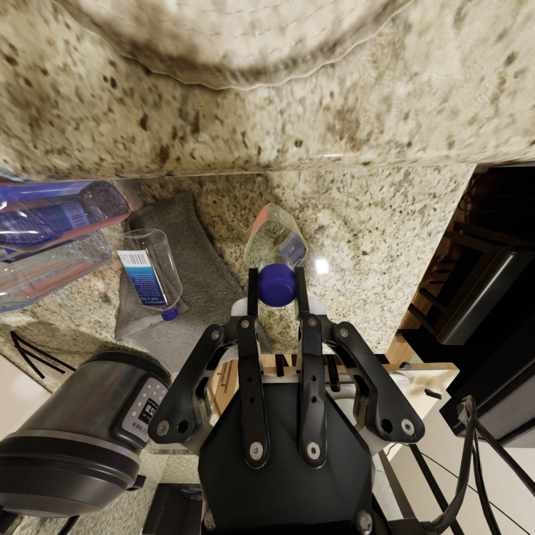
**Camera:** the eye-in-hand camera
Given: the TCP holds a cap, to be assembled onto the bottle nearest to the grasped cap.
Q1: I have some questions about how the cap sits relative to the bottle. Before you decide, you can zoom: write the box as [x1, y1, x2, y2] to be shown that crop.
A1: [210, 220, 310, 320]
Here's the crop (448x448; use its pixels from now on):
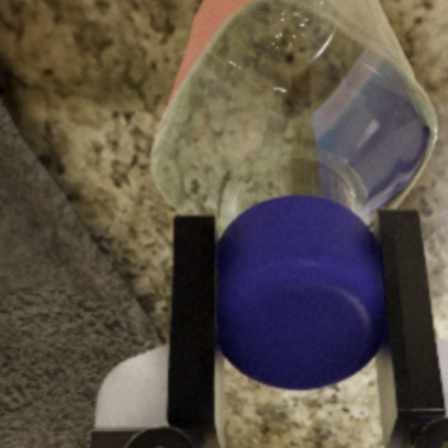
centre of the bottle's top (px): (296, 250)
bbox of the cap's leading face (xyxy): [214, 194, 379, 327]
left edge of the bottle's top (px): (231, 253)
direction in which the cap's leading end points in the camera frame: [0.01, -0.53, 0.85]
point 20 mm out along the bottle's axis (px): (299, 312)
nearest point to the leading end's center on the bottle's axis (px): (297, 266)
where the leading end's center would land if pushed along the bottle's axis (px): (295, 249)

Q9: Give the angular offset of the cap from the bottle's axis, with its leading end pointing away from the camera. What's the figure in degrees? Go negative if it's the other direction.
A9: -3.1

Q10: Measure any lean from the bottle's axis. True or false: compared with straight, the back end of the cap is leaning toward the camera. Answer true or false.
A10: false

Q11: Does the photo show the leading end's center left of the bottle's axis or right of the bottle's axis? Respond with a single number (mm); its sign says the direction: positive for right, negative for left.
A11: -0.1

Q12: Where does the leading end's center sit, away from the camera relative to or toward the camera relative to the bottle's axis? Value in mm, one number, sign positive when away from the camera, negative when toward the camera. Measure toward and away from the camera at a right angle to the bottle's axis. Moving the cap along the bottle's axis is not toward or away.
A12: -0.3
